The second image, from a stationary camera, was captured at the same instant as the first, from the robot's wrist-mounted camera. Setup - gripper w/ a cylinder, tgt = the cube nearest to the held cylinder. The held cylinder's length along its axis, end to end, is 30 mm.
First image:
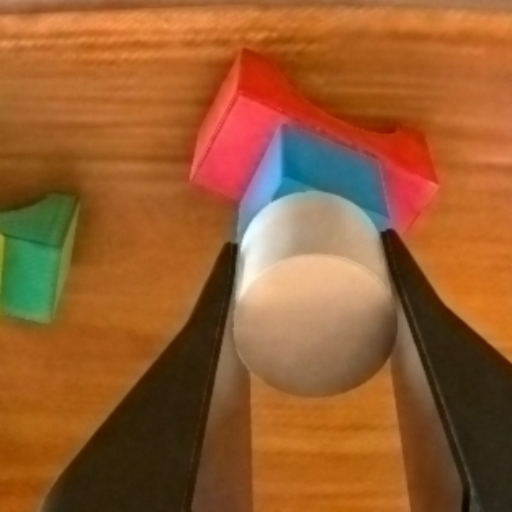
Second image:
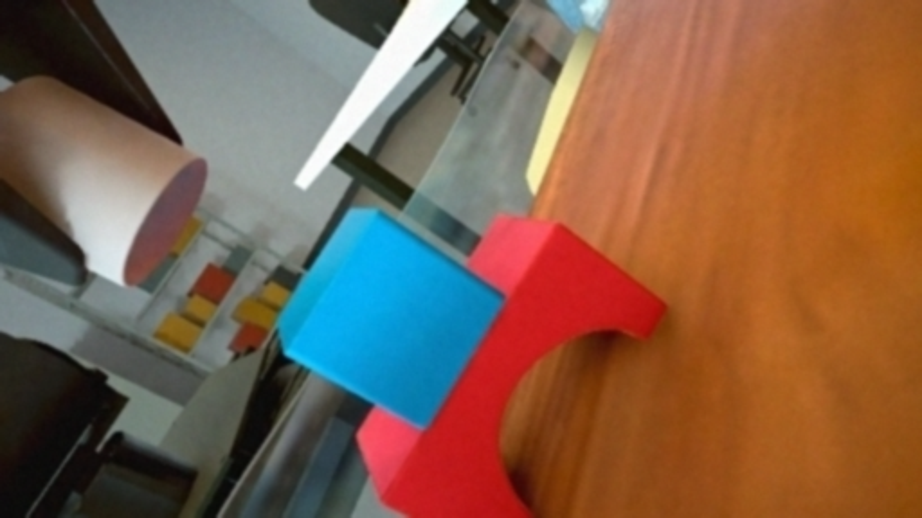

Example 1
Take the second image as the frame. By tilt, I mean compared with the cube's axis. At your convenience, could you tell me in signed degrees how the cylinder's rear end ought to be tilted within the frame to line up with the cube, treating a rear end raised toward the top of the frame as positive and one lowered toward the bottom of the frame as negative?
+4°
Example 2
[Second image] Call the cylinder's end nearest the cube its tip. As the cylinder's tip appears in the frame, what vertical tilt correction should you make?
Tip tilted down
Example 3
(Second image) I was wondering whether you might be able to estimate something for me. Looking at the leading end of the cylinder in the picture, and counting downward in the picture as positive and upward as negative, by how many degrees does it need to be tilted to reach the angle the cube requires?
+4°
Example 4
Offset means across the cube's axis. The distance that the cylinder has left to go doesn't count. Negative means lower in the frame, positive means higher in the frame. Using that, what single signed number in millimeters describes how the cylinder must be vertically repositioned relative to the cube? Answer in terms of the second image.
+7 mm
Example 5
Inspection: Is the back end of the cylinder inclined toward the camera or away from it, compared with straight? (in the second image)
The back end is inclined 9° away from the camera.
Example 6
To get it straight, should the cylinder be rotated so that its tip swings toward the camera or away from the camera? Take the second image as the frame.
Away from the camera
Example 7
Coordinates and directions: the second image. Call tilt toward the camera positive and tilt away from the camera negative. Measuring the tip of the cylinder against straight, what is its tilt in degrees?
+9°
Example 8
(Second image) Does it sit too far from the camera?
Yes.
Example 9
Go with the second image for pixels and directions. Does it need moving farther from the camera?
No.
